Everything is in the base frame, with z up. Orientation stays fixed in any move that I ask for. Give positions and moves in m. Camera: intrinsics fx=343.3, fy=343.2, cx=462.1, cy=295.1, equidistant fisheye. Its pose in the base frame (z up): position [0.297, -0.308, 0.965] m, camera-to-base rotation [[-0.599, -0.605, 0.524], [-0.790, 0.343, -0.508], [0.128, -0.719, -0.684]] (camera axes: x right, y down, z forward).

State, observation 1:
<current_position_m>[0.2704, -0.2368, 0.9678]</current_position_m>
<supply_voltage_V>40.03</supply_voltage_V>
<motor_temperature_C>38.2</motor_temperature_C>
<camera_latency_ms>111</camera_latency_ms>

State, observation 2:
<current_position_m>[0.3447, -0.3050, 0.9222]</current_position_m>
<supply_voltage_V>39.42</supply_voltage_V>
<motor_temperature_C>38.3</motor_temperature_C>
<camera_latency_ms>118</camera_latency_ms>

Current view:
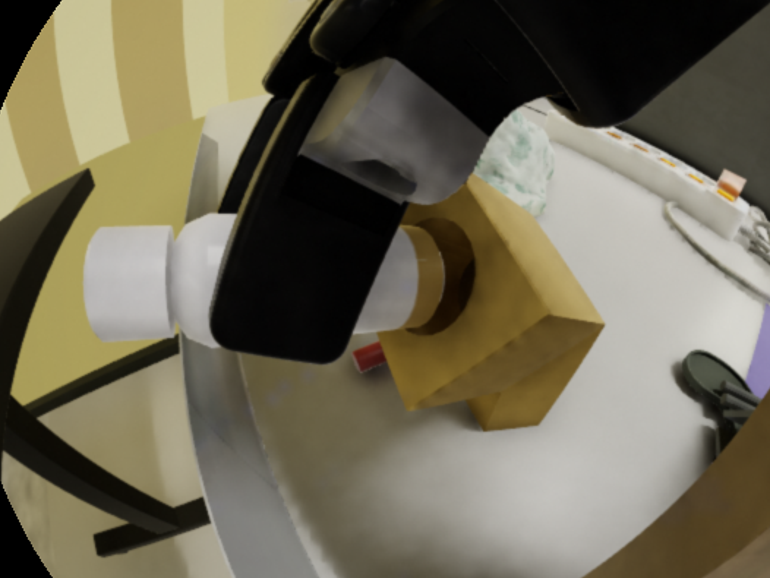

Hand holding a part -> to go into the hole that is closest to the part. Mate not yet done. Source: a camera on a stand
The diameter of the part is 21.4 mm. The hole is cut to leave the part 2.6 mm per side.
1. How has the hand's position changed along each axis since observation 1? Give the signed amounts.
[0.0743, -0.0682, -0.0456]
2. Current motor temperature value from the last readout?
38.3 C
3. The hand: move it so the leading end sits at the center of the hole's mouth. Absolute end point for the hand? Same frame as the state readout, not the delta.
[0.3452, -0.3072, 0.9214]
